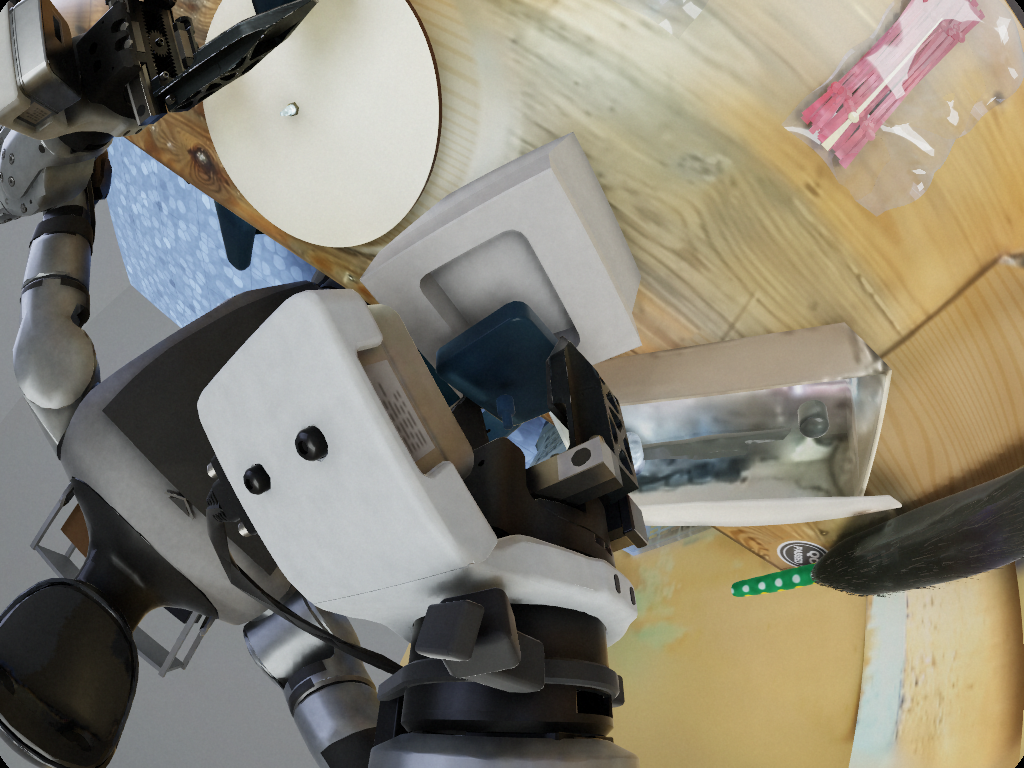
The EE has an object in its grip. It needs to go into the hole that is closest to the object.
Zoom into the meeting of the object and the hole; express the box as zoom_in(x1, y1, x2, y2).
zoom_in(330, 160, 680, 510)
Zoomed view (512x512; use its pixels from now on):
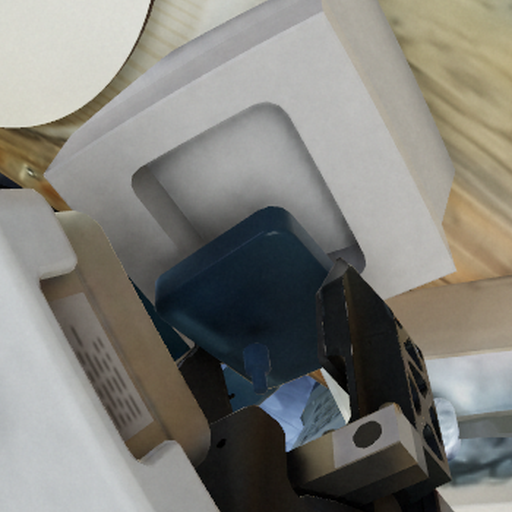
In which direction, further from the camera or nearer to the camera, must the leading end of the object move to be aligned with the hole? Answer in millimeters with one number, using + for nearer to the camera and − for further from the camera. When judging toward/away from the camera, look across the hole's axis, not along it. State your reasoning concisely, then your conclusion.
Leading end at (271, 298), hole at (254, 222)
Gap along the axis ≈ 11.5 mm
Pushed straight in, it lands at (272, 275)
Its miss has a component of 51.1 px further from the camera
Scale that way ≈ 2.68 px/mm
Offset = 51.1 / 2.68 = 19.1 mm
Answer: 19.1
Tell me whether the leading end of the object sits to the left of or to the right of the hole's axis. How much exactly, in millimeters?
right, 7.0 mm
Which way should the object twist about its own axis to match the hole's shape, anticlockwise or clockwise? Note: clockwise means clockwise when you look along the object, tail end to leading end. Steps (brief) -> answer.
Across its leading end, its midline runs from (212, 333) to (335, 260)
Matched to the hole, that would run from (207, 329) to (339, 265)
So it's rolled about 6° anticlockwise
Answer: clockwise
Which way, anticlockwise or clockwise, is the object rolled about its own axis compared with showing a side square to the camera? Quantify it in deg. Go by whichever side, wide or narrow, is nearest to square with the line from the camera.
anticlockwise, 29°
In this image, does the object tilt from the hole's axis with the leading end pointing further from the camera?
no
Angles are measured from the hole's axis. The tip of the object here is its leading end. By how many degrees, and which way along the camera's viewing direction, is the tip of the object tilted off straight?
7° toward the camera
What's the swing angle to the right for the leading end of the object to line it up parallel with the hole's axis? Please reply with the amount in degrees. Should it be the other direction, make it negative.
10
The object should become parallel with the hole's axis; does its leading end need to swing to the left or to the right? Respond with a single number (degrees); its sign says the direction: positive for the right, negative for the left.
10
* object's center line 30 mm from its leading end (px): (284, 377)
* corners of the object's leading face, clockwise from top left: (146, 283), (275, 197), (382, 311), (266, 374)
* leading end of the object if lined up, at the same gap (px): (252, 244)
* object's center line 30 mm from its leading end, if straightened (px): (266, 368)
